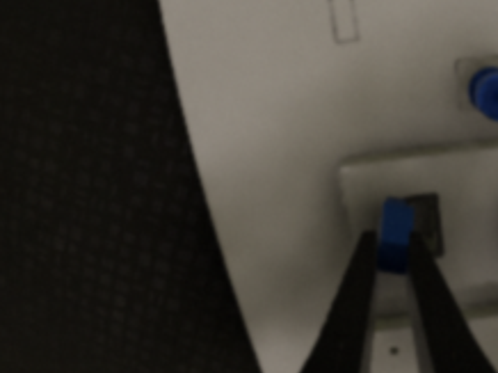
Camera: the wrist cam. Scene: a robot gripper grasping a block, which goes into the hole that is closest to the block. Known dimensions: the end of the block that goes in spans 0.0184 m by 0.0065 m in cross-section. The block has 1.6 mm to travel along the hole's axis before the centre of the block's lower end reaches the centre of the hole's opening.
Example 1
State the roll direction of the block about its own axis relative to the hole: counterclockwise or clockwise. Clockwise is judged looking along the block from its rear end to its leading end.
Clockwise
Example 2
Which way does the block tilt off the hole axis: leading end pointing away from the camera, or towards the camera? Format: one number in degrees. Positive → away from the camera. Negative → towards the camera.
2
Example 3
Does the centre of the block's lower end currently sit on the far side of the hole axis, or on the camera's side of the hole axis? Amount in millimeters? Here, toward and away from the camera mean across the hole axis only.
Camera's side, 3.8 mm
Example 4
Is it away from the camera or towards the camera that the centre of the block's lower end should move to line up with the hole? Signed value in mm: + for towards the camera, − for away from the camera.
-3.8
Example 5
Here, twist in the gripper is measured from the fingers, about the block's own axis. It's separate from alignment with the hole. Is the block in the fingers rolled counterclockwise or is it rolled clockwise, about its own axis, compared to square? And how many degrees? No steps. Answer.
Clockwise, 12°
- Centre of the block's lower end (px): (391, 223)
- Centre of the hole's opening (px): (423, 227)
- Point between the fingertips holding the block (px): (387, 239)
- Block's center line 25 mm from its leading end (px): (393, 256)
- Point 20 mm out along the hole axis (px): (428, 255)
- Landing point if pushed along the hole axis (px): (390, 221)
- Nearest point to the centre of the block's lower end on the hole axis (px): (424, 229)
